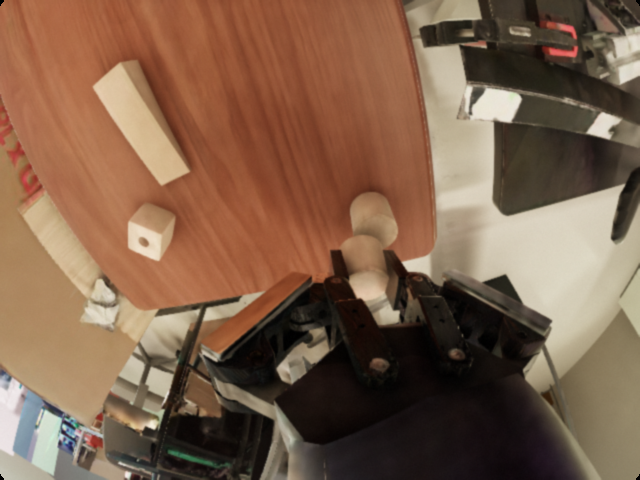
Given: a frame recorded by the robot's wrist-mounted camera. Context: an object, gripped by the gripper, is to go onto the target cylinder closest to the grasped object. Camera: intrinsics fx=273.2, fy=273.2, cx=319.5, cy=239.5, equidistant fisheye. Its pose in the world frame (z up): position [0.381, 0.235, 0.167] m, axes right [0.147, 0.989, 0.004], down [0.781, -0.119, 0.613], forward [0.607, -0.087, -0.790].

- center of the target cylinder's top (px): (376, 233)
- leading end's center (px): (360, 251)
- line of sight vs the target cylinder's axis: 38°
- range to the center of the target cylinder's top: 17.5 cm
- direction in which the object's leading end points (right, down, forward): [-0.03, -0.67, 0.75]
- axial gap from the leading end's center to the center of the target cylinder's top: 0.003 m
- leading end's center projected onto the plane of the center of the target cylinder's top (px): (359, 248)

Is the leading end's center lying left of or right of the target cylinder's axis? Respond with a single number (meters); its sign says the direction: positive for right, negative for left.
-0.013

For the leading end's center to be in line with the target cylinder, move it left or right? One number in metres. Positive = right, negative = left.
0.013

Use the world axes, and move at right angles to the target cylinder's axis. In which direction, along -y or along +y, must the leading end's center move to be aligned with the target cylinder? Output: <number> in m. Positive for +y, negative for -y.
0.011

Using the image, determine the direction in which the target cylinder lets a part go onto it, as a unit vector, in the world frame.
[0.00, 0.00, -1.00]

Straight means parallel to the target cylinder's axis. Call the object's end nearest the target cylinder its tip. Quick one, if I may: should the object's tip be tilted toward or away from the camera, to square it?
Away

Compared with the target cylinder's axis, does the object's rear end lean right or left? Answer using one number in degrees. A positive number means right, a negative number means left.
0

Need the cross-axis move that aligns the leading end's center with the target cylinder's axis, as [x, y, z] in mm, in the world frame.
[-10.2, 11.3, 0.0]

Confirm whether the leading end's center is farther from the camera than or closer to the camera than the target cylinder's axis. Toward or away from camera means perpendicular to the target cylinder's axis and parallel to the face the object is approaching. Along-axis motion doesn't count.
farther

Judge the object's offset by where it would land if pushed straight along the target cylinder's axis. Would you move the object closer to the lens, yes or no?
Yes

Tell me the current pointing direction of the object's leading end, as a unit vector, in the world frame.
[-0.07, -0.01, -1.00]
